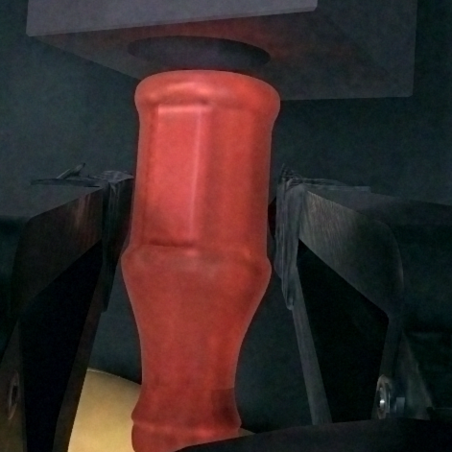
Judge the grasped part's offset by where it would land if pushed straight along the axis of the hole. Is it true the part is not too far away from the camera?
Yes

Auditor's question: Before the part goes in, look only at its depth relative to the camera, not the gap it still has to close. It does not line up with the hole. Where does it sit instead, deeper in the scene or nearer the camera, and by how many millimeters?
Nearer the camera, 6.8 mm

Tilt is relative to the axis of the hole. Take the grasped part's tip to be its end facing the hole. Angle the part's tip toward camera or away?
toward

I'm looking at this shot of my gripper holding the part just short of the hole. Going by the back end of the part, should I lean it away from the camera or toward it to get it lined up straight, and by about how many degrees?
Away from the camera, 6°

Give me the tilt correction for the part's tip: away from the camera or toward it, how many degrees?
Toward the camera, 6°

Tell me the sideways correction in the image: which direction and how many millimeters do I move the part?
Left, 2.6 mm

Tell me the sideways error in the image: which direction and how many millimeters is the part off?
Right, 2.6 mm
